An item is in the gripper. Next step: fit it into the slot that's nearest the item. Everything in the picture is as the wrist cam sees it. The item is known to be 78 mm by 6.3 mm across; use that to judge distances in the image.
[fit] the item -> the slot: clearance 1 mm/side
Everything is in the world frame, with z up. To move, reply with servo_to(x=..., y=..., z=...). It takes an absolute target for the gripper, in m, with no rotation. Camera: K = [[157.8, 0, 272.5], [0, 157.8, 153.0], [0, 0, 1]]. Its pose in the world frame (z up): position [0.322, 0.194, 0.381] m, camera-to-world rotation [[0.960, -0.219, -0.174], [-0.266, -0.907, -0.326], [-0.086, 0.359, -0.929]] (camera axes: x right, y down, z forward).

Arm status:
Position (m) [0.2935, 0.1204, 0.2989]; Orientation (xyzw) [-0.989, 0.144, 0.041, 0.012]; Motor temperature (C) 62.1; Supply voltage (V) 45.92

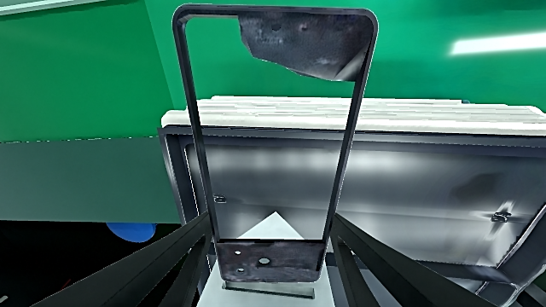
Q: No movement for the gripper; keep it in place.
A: servo_to(x=0.2935, y=0.1204, z=0.2989)
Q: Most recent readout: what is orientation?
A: [-0.989, 0.144, 0.041, 0.012]
